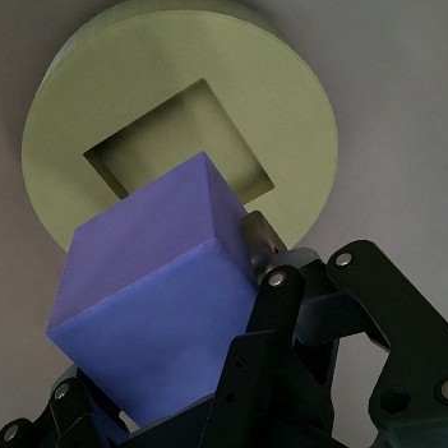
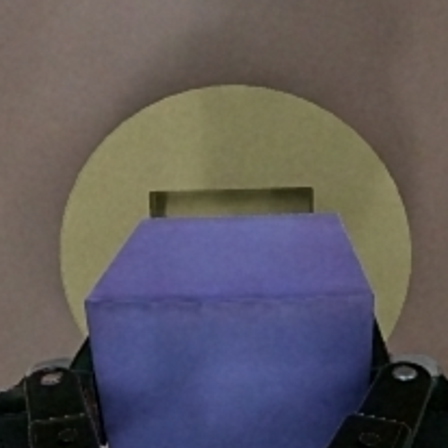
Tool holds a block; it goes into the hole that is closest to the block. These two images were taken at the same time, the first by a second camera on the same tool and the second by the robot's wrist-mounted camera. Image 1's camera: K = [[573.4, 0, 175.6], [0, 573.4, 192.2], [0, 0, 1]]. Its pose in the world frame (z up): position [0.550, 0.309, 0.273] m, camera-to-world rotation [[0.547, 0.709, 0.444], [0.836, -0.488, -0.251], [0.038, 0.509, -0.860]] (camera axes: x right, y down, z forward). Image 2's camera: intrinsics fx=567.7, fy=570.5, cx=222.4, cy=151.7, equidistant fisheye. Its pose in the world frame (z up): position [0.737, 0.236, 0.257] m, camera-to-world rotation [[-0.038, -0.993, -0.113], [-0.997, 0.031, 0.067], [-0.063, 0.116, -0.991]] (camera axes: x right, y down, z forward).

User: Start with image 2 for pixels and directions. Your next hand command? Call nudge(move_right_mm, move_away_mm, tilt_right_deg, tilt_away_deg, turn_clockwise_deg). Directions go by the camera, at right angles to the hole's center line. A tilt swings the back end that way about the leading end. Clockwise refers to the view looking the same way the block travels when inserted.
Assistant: nudge(-5.0, 4.9, 0, -3, 1)
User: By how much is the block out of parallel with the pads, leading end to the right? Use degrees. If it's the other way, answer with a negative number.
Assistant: 0
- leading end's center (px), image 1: (181, 246)
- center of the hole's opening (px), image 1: (181, 171)
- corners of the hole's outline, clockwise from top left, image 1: (81, 154), (203, 76), (275, 187), (162, 250)
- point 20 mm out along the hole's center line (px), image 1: (183, 192)
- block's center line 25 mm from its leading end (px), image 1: (182, 284)
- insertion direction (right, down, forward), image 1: [-0.04, -0.51, 0.86]
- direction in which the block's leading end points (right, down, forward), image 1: [-0.01, -0.46, 0.89]
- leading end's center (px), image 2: (242, 307)
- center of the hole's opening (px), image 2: (233, 269)
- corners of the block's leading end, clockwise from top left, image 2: (140, 217), (338, 211), (335, 383), (158, 386)
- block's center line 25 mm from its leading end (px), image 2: (239, 345)
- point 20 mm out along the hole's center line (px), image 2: (230, 286)
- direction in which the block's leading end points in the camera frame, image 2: [0.07, -0.17, 0.98]
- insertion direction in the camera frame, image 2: [0.06, -0.12, 0.99]
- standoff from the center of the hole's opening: 50.9 mm
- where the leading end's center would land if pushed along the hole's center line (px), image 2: (246, 259)
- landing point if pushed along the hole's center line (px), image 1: (176, 183)
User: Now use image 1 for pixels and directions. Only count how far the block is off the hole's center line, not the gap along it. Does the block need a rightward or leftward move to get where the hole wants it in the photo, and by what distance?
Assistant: Rightward, 2.9 mm
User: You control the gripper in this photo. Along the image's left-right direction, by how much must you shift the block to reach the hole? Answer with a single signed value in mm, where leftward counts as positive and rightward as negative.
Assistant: -2.9 mm
